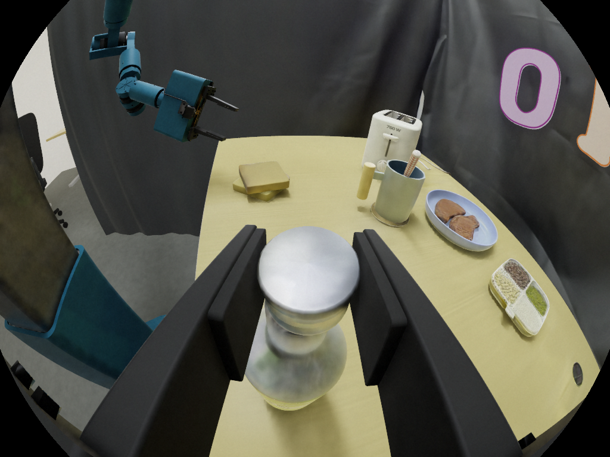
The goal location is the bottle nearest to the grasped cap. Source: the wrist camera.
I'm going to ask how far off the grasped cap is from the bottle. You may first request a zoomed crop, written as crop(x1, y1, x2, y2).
crop(220, 210, 360, 350)
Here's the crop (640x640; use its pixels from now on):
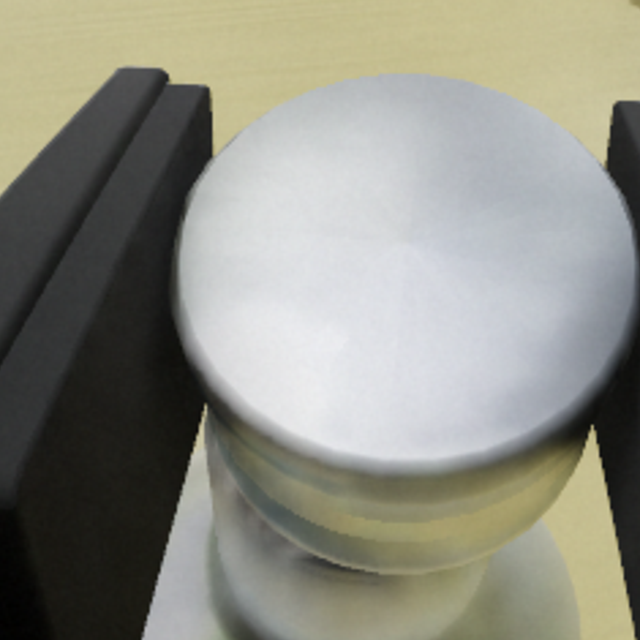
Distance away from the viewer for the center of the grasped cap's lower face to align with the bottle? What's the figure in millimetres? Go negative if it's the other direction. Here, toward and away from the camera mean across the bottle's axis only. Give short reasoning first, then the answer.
Leading end at [400, 397], bottle at [368, 429]
Gap along the axis ≈ 6.6 mm
Pushed straight on, it lands at [392, 438]
Its miss has a component of 5.4 px toward the viewer
Scale that way ≈ 10.4 px/mm
Offset = 5.4 / 10.4 = 0.5 mm
Final answer: 0.5
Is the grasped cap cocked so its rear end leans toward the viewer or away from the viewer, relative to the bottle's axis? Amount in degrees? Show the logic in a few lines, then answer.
If it were straight, the grasped cap would be seen about 32° from end-on
It's seen about 24° from end-on
Its rear end leans 32 - 24 = 8° toward the viewer, so its leading end points away from the viewer
Final answer: 8° toward
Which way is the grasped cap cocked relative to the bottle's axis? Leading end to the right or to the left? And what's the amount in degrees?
3° right
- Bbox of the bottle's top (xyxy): [205, 300, 529, 578]
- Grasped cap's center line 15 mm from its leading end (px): [405, 304]
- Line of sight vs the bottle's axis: 30°
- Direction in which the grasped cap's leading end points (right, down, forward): [-0.01, 0.66, 0.75]
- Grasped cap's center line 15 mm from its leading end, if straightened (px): [421, 280]
